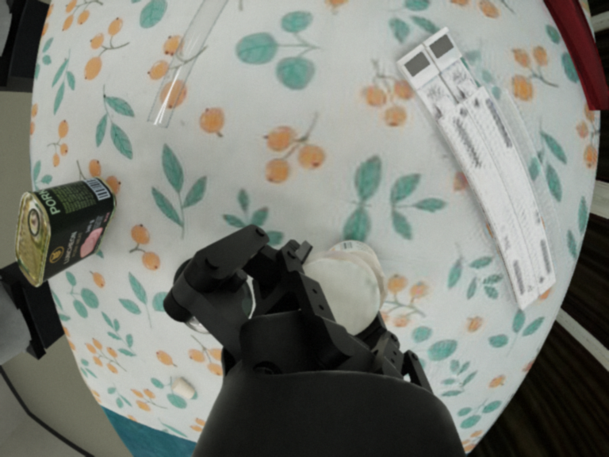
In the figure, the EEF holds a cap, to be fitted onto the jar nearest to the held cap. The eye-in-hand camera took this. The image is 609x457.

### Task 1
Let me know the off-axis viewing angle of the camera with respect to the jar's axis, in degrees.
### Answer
30°

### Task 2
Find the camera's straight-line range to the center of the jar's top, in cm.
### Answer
20.2 cm

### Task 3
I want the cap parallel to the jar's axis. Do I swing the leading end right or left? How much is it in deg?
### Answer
Left, 1°

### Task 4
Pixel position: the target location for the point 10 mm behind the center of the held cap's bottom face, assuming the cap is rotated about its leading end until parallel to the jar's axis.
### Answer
[332, 301]

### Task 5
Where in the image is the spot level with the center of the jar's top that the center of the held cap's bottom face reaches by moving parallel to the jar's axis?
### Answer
[332, 273]

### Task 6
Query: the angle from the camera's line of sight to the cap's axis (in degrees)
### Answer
29°

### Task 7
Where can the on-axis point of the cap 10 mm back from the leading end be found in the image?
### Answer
[332, 301]

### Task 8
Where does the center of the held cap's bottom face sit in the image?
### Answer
[332, 292]

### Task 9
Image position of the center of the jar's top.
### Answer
[354, 293]

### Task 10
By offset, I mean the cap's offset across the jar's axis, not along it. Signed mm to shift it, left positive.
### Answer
-14.4 mm

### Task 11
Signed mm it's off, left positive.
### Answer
14.4 mm

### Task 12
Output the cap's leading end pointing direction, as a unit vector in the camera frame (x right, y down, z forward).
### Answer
[0.09, -0.28, 0.96]

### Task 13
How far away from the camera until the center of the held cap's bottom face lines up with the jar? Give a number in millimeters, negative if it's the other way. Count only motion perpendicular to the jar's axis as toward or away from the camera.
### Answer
17.7

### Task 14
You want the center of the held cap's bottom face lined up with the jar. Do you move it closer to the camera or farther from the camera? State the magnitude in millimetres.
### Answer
Farther, 17.7 mm

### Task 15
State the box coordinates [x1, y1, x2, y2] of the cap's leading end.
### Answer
[287, 250, 377, 328]

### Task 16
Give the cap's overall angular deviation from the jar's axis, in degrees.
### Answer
1°
